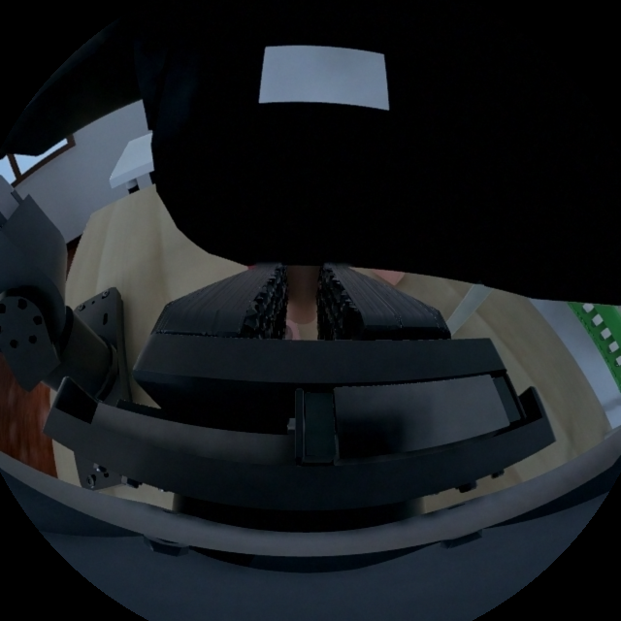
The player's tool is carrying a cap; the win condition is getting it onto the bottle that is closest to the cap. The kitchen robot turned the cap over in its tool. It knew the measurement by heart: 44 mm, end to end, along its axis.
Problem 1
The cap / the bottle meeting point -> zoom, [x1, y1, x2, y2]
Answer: [230, 270, 330, 370]
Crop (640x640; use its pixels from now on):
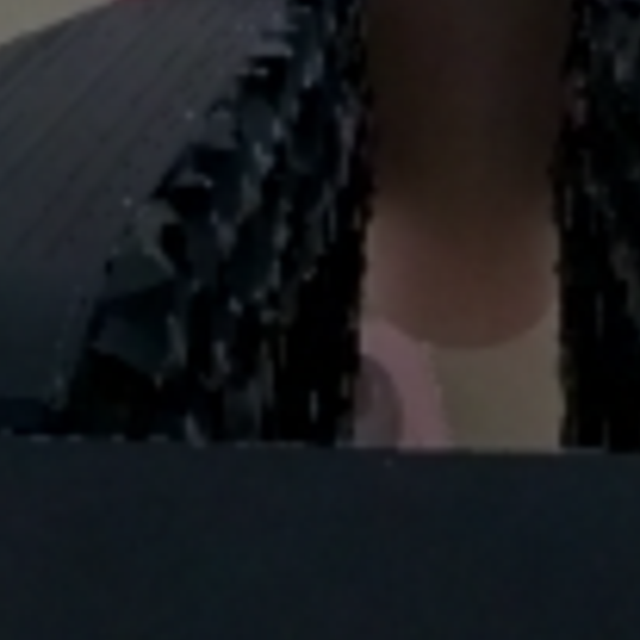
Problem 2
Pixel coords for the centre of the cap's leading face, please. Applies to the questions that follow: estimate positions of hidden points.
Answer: [462, 265]
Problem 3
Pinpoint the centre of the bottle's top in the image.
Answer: [344, 393]
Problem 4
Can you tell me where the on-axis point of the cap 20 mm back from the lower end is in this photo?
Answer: [465, 110]
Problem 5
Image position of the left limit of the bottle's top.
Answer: [291, 394]
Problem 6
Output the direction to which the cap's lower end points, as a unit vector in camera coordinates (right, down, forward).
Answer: [-0.04, 0.58, 0.81]
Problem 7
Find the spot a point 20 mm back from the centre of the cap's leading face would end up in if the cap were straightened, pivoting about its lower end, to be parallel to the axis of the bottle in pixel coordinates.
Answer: [468, 106]
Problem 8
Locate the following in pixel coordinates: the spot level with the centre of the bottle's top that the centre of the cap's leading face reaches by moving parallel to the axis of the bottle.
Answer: [458, 401]
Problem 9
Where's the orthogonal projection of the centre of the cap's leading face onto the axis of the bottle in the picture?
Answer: [333, 256]
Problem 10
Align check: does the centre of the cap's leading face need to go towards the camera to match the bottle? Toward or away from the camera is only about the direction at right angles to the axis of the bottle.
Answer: No
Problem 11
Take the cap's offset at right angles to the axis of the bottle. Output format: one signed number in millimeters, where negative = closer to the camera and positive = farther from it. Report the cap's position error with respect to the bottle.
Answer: -1.2
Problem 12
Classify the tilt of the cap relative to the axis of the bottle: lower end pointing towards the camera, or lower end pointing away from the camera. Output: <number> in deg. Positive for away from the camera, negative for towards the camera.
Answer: +1
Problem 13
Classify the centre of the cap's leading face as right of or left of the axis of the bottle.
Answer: Right
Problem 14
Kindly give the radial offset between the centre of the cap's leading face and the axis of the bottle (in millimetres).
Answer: 11.1
